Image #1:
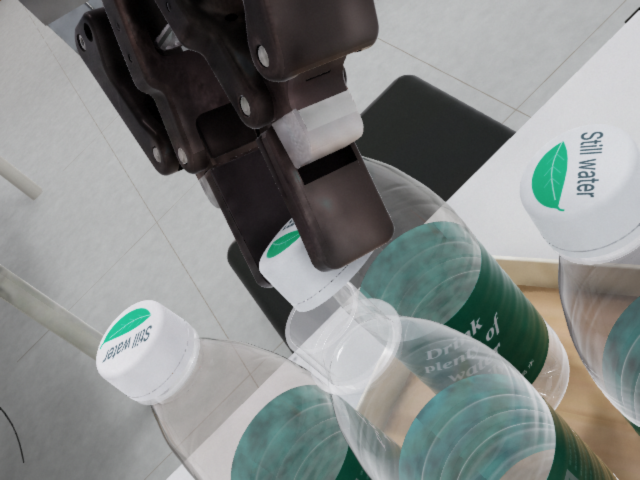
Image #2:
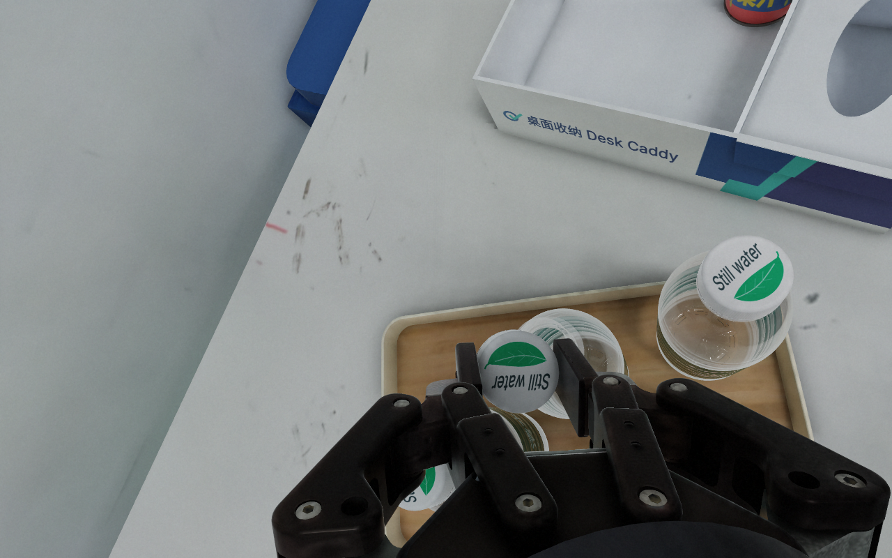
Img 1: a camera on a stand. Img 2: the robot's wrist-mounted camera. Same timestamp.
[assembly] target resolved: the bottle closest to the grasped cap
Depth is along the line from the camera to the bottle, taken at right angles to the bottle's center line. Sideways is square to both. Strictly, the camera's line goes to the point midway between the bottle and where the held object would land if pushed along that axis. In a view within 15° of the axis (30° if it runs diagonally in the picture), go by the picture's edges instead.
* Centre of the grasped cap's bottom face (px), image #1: (339, 267)
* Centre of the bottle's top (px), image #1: (320, 315)
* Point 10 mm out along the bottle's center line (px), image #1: (299, 296)
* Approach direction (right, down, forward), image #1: [0.58, 0.57, 0.58]
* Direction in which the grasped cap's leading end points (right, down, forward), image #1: [0.70, 0.68, 0.22]
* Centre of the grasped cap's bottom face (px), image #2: (513, 369)
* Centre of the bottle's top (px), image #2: (541, 346)
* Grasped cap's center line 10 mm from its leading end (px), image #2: (516, 370)
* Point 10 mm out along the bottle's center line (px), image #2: (536, 343)
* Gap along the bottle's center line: 11 mm
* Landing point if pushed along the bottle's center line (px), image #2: (519, 371)
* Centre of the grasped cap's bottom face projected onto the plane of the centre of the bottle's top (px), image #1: (361, 288)

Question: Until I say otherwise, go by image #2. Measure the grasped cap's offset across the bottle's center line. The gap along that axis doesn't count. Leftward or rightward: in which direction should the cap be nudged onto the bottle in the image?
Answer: Rightward

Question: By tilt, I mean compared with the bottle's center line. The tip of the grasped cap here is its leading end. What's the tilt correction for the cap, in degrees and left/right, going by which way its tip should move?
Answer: 21° right

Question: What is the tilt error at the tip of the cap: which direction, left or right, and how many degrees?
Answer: Left, 21°

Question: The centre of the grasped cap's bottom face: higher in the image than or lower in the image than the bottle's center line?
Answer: Lower

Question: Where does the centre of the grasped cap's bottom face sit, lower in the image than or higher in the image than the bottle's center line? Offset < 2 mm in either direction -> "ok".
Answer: Lower

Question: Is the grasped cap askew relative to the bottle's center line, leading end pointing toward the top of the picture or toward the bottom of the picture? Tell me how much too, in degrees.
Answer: 8° up

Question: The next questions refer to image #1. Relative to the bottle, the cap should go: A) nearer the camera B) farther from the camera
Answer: B

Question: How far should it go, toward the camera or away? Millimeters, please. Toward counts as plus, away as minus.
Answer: -5 mm

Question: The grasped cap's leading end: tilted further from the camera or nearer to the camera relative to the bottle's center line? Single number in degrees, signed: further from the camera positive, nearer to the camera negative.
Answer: -23

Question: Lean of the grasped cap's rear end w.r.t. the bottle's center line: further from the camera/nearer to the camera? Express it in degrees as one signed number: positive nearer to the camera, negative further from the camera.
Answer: -23
